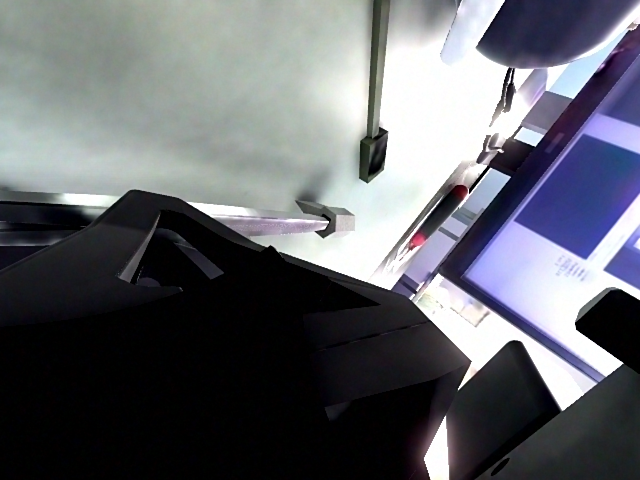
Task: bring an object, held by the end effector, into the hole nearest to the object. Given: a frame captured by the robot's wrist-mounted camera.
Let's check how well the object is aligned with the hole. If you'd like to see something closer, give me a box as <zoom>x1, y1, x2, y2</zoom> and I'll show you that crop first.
<zoom>260, 170, 360, 270</zoom>
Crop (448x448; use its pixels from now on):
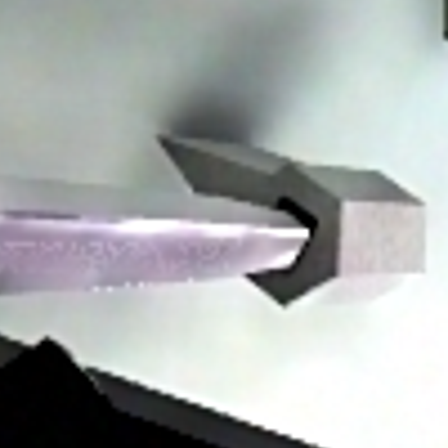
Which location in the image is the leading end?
(288, 239)
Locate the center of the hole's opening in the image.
(285, 235)
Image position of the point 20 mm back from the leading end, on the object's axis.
(196, 238)
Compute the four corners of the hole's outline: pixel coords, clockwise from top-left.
(281, 192), (320, 221), (289, 278), (251, 249)
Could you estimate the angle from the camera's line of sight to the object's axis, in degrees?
33
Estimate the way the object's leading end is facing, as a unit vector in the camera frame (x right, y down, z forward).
[0.56, -0.04, 0.83]
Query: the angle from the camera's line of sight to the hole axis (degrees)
34
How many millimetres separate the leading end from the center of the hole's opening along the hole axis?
5 mm
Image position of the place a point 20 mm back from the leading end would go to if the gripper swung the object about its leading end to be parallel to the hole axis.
(195, 238)
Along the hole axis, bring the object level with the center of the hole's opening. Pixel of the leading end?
(307, 239)
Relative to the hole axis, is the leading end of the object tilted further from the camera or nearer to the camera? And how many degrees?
0°
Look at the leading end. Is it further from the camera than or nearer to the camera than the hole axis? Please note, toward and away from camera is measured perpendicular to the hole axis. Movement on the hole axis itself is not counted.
Nearer
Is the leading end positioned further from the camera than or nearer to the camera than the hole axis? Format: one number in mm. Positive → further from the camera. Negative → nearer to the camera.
-4
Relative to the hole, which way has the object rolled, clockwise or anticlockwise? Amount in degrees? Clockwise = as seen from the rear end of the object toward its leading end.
7° clockwise
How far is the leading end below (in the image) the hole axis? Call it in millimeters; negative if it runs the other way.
1
